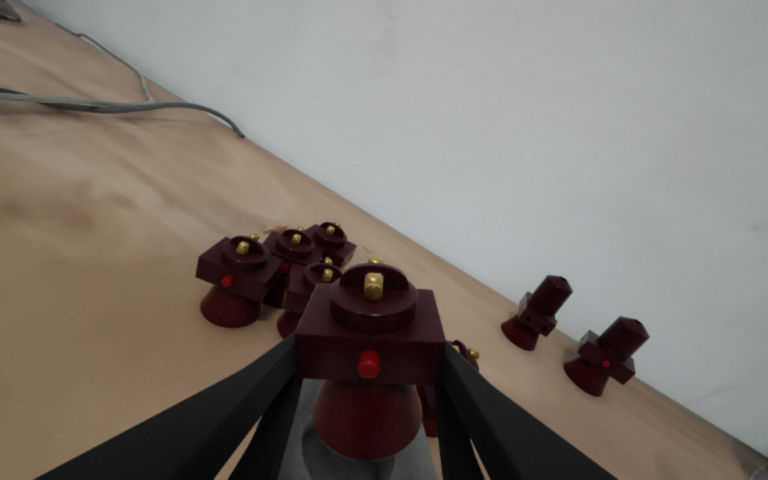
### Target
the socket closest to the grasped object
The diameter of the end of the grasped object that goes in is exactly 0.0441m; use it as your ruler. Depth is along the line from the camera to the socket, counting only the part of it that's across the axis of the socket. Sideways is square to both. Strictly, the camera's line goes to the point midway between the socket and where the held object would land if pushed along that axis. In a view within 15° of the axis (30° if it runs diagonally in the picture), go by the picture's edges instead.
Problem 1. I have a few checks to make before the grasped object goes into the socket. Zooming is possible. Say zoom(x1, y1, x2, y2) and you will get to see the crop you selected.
zoom(250, 150, 580, 480)
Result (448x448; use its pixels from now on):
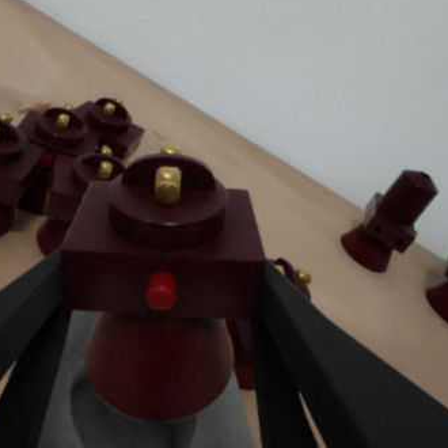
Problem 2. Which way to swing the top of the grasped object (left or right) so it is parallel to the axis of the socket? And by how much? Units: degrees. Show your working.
Lower end at (159, 349)
50 mm back along its center line: (167, 204)
If it were straight, that would be at (231, 228)
The difference has a component of 67.5 px left
At about 3.95 px/mm, that's 67.5 / 3.95 = 17.1 mm
Its top leans asin(17.1 / 50) = 20° that way, so its lower end points right
Answer: 20° right
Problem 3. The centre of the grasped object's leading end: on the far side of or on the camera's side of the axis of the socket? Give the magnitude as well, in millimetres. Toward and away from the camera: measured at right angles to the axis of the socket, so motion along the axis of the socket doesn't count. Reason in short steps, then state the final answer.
Lower end at (159, 349), socket at (135, 398)
Gap along the axis ≈ 33.8 mm
Pushed straight in, it lands at (123, 410)
Its miss has a component of 17.6 px towards the camera
Scale that way ≈ 2.9 px/mm
Offset = 17.6 / 2.9 = 6.1 mm
Answer: 6.1 mm to the camera's side
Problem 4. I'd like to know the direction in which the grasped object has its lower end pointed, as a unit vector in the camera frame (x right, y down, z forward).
[-0.06, 0.94, 0.35]
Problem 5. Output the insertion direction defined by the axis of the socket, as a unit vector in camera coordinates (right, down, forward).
[-0.38, 0.83, 0.42]
